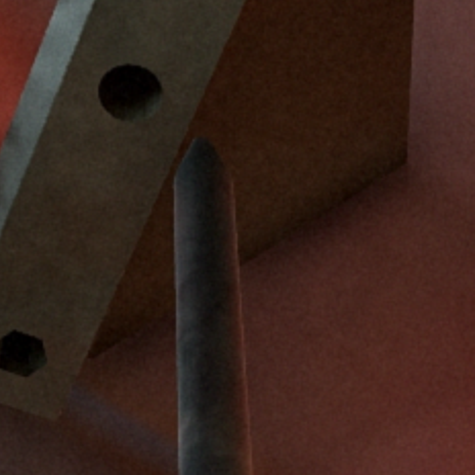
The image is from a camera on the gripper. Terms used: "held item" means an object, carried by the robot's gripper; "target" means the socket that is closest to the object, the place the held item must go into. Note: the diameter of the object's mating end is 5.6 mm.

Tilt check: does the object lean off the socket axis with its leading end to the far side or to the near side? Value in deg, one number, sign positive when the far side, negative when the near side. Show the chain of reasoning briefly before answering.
If it were straight, the object would be seen about 29° from end-on
It's seen about 26° from end-on
Its tail end leans 29 - 26 = 3° to the near side, so its leading end points to the far side
Final answer: +3
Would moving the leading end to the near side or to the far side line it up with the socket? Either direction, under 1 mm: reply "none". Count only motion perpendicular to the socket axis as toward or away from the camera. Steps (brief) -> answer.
Leading end at (201, 145), socket at (130, 93)
Gap along the axis ≈ 4.4 mm
Pushed straight in, it lands at (202, 123)
Its miss has a component of 22.6 px to the far side
Scale that way ≈ 9.11 px/mm
Offset = 22.6 / 9.11 = 2.5 mm
Final answer: near side
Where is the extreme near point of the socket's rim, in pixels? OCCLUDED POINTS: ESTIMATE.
(132, 63)
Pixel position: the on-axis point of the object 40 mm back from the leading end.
(204, 364)
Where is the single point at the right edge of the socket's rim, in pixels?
(163, 96)
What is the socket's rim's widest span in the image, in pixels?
66 px
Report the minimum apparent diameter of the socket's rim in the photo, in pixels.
57 px
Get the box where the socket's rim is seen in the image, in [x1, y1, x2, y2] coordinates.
[98, 64, 162, 121]
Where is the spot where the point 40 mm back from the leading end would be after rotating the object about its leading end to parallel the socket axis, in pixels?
(192, 385)
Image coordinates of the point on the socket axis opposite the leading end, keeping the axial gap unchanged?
(128, 115)
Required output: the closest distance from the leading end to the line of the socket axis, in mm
7.6 mm
